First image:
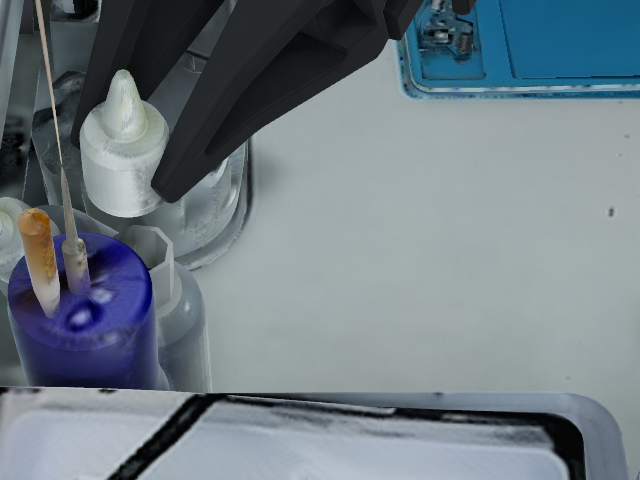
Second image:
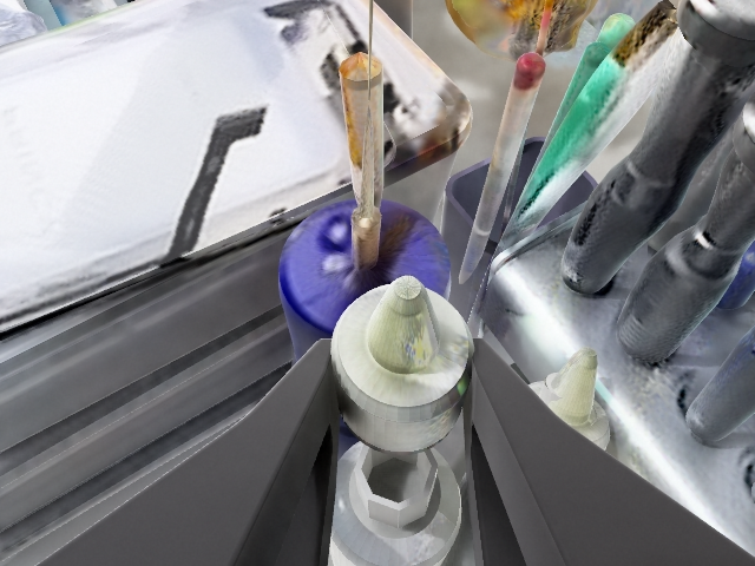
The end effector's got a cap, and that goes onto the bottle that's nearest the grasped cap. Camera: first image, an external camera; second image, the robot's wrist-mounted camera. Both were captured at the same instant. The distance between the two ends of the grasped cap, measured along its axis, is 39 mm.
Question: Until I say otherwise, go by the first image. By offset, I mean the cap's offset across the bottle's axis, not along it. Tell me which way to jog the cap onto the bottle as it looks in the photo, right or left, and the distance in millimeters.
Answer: Right, 2 millimeters

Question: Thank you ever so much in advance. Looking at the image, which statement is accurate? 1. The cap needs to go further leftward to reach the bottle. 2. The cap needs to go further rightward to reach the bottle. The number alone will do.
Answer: 2

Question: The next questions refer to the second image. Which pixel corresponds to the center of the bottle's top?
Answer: (396, 467)

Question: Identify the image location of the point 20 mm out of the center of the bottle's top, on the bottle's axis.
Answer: (396, 437)

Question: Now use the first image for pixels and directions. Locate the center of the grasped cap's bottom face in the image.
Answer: (128, 183)

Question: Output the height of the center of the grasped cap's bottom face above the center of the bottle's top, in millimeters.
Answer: 33 mm

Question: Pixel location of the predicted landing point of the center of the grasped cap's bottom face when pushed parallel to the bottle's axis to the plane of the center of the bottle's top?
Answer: (133, 258)

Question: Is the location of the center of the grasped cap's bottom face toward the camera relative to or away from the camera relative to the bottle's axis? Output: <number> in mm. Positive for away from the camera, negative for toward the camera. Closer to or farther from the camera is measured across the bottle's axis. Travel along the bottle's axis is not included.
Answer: -3

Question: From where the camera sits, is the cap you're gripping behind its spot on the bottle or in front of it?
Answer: In front

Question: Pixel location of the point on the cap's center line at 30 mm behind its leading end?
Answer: (125, 103)

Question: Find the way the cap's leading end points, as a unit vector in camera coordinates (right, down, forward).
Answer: [-0.07, 0.61, 0.79]

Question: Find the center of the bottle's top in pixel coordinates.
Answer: (141, 250)

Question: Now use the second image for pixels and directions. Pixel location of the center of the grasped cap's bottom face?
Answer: (398, 393)

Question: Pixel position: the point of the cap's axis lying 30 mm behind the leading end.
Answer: (400, 316)

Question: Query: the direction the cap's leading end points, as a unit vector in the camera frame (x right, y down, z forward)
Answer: [0.02, 0.50, 0.86]

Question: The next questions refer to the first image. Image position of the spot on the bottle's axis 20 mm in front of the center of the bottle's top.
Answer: (138, 205)

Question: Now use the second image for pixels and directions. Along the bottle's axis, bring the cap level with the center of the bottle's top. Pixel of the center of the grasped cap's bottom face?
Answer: (396, 450)
